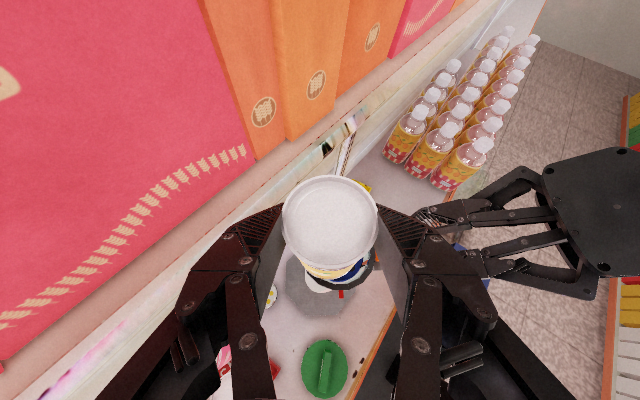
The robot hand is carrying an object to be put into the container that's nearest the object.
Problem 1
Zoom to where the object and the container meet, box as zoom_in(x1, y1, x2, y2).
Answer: zoom_in(270, 180, 420, 330)
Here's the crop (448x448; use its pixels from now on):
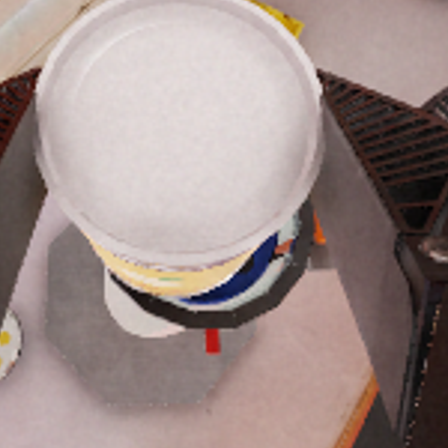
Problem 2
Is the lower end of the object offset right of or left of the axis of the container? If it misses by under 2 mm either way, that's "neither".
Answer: Left
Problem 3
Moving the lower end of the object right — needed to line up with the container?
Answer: Yes
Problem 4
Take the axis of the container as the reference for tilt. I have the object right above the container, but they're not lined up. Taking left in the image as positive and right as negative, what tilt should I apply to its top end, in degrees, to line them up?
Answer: -5°
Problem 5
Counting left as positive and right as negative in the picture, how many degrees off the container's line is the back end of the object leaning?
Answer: 5°
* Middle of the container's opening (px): x=205, y=208
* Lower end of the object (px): x=172, y=203
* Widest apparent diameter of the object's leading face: 180 px
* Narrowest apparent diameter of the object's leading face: 177 px
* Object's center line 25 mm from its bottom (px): x=173, y=186
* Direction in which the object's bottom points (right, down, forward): [0.02, 0.41, 0.91]
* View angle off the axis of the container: 15 degrees
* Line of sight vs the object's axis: 12 degrees
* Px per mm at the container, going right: 2.8
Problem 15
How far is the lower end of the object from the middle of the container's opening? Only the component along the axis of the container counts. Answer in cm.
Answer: Unclear from nearly end-on: probably 0.00 to 0.90 cm. A look from the side would settle it.
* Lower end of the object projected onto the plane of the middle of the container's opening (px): x=171, y=205
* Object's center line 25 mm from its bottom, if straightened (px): x=180, y=185
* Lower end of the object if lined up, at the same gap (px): x=206, y=205
